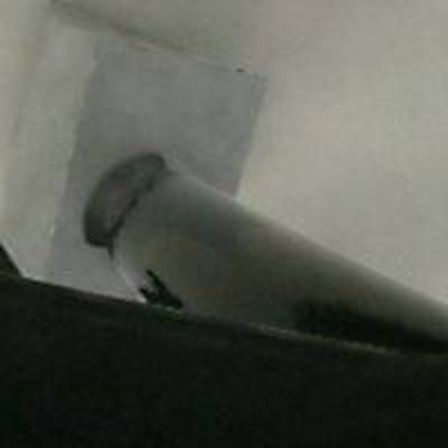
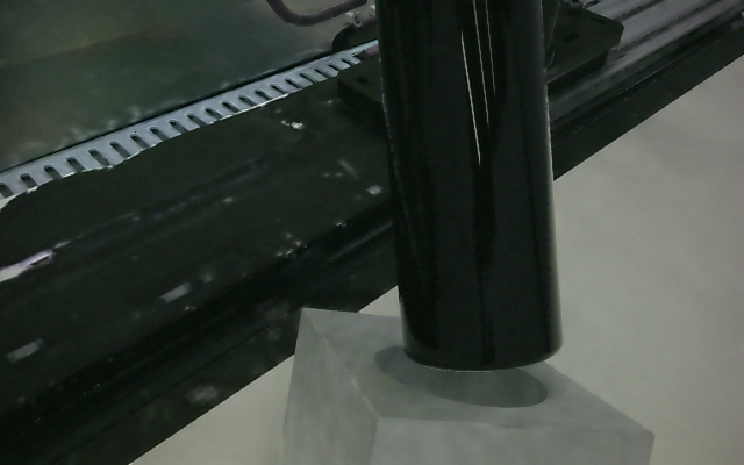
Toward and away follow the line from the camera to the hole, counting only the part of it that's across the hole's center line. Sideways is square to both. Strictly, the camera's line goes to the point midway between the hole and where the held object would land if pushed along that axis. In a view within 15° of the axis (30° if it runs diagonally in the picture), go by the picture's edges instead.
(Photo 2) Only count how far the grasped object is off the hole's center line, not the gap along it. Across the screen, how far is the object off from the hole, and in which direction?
4.1 mm to the right

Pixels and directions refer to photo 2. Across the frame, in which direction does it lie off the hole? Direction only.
right

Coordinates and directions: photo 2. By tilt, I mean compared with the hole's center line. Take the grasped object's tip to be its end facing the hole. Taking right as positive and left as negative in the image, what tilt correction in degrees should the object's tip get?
-15°

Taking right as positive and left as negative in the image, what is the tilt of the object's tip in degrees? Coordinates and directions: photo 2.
15°

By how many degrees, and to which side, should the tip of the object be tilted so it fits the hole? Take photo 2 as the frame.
15° to the left
